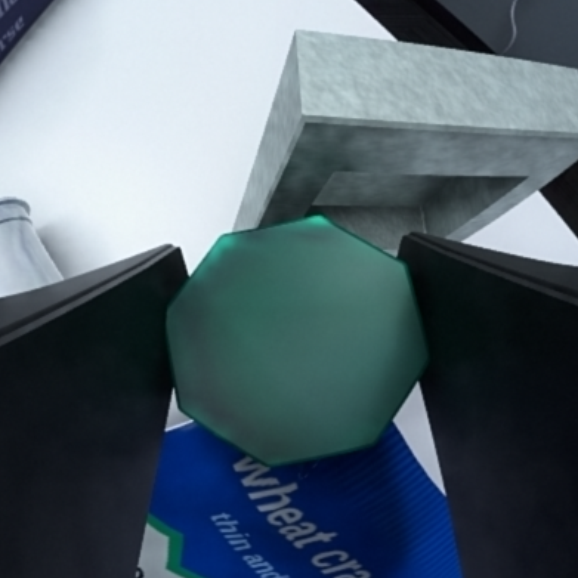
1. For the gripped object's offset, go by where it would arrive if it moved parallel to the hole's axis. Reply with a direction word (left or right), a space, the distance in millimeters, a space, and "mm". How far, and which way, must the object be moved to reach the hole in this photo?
right 23.6 mm
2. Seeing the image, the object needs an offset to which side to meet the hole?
The right
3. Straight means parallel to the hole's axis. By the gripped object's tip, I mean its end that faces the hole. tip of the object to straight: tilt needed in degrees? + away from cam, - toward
+6.4°
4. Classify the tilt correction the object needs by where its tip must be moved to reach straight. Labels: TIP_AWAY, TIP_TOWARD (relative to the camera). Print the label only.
TIP_AWAY
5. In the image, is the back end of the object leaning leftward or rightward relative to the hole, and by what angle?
Rightward, 9.1°
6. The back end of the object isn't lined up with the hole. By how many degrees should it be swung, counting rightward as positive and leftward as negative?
-9.1°
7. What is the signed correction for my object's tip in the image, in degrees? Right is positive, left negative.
9.1°
